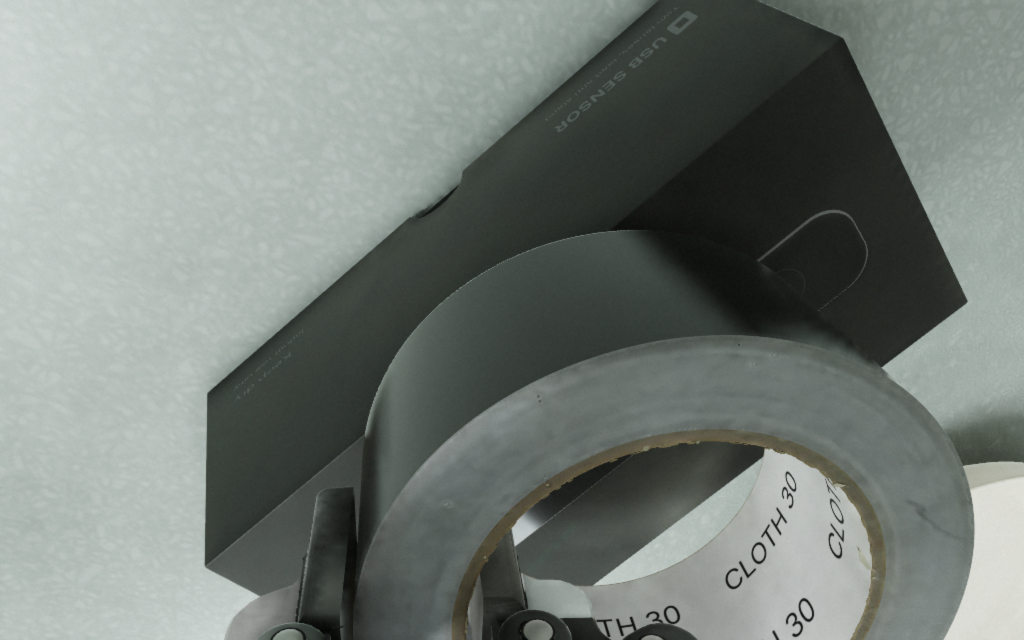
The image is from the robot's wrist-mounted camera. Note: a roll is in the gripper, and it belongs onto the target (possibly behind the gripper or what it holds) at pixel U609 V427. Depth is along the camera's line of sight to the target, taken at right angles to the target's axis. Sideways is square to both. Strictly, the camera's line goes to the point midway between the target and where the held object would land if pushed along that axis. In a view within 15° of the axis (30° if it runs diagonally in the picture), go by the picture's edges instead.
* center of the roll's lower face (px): (610, 461)
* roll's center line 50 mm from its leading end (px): (672, 616)
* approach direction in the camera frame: [-0.28, -0.52, 0.81]
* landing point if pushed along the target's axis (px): (573, 396)
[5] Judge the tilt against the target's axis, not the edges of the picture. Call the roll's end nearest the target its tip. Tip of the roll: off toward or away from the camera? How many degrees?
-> Away, 10°
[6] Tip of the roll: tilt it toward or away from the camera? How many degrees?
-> Toward, 10°
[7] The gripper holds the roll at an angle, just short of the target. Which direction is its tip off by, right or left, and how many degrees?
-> Right, 5 degrees
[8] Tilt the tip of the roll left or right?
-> Left
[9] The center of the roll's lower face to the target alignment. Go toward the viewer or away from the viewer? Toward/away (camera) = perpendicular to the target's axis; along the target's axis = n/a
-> away
